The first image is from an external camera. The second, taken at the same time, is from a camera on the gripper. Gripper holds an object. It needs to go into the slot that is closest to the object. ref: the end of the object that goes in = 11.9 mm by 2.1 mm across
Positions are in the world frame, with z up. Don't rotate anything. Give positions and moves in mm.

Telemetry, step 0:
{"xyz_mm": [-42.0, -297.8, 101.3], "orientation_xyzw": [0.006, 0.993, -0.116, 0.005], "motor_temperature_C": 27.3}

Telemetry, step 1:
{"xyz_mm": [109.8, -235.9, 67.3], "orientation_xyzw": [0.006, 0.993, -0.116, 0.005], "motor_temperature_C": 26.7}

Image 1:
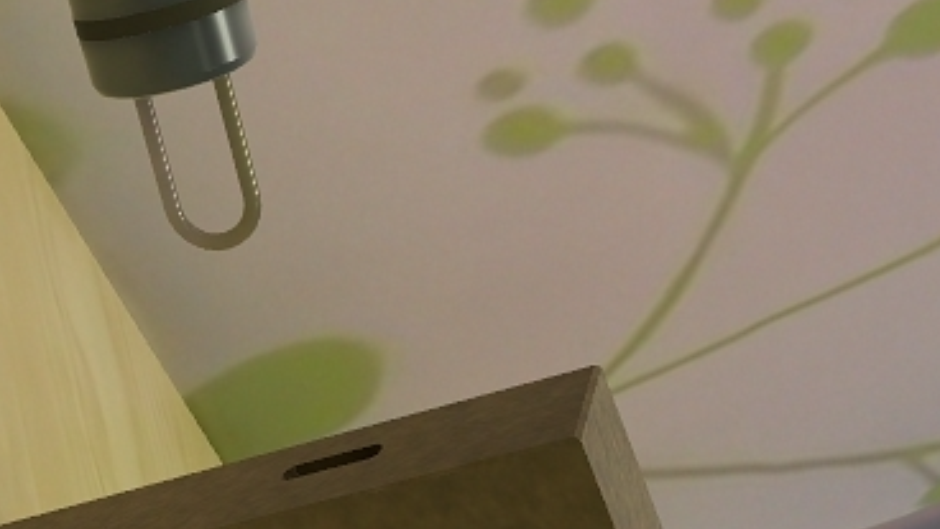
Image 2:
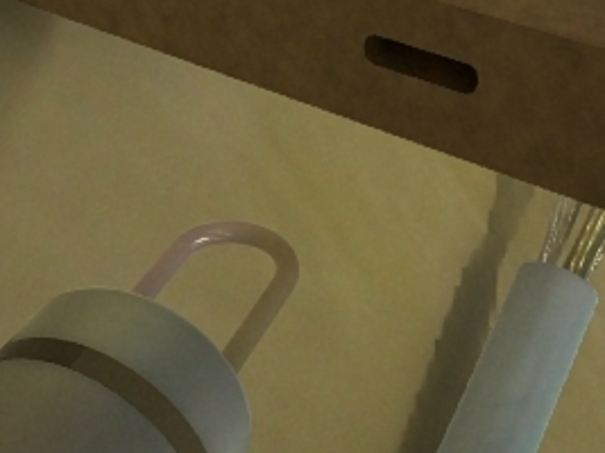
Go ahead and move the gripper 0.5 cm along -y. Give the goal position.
[109.8, -240.9, 67.3]
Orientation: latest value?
[0.006, 0.993, -0.116, 0.005]
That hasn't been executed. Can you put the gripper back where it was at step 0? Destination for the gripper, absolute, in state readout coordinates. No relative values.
[-42.0, -297.8, 101.3]
